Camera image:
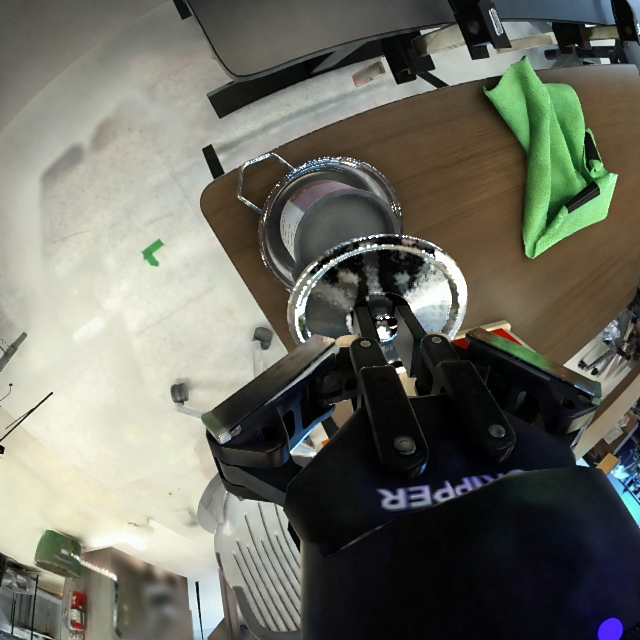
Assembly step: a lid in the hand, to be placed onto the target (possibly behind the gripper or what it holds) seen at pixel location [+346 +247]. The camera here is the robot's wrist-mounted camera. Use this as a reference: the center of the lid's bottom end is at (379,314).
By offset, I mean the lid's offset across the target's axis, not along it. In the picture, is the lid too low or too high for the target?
It's too low in the picture.

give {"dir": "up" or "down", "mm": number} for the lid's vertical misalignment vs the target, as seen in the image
{"dir": "down", "mm": 28.7}

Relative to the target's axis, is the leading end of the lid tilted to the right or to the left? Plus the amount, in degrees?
14 deg right

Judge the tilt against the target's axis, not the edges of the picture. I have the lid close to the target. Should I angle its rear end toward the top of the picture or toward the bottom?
Top

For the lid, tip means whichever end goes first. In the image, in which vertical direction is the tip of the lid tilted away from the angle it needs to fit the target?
Up

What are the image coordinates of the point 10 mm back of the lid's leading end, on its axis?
(382,327)

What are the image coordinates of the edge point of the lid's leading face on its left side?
(300,311)

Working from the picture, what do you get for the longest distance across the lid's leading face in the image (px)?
156

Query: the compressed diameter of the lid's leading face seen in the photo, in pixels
119

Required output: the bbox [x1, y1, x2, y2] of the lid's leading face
[300, 244, 454, 366]

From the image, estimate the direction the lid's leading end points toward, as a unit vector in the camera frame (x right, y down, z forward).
[-0.01, -0.66, 0.75]

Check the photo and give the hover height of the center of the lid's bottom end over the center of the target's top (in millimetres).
31.1

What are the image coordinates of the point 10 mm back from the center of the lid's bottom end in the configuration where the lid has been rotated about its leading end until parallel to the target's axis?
(387,323)

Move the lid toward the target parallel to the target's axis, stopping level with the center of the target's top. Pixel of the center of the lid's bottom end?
(359,291)
